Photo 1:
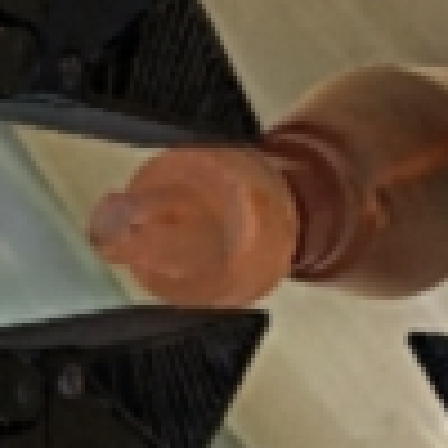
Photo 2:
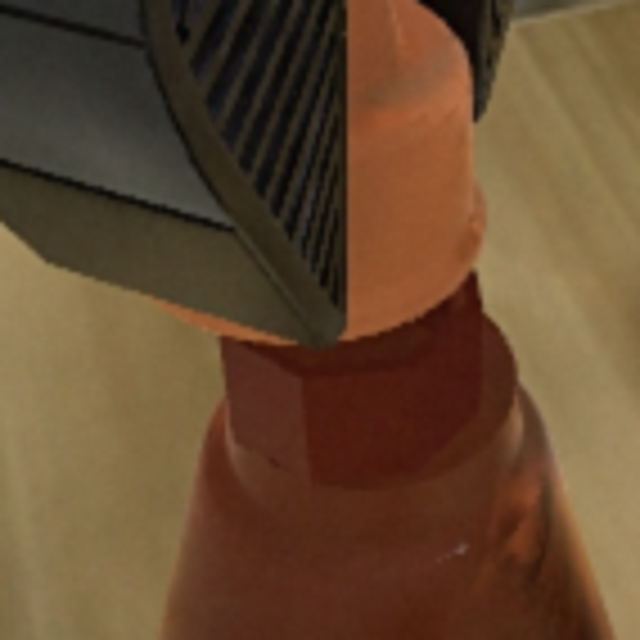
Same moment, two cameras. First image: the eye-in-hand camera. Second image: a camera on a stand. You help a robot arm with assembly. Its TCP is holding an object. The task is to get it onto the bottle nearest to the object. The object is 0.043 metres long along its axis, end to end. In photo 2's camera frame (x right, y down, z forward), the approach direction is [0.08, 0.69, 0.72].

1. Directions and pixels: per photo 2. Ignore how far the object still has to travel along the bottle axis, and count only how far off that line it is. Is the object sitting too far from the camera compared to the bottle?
Yes

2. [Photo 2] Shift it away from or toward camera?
Toward

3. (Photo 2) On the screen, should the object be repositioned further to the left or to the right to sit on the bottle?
It should be repositioned further to the right.

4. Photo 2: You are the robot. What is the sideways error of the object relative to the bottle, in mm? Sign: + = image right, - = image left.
-3.6 mm

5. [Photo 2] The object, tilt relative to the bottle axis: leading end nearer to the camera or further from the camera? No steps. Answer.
Nearer

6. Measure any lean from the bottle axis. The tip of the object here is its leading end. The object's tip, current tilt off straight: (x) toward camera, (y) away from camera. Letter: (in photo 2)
x
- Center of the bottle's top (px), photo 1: (251, 222)
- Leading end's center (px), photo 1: (223, 226)
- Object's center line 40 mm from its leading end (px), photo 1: (115, 226)
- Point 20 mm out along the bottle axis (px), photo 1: (206, 234)
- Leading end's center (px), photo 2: (299, 229)
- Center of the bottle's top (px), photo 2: (344, 278)
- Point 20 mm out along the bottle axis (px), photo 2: (334, 97)
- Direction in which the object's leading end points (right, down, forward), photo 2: [0.03, 0.75, 0.66]
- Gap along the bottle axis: 4.9 mm
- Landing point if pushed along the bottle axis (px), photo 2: (303, 269)
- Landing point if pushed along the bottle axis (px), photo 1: (233, 223)
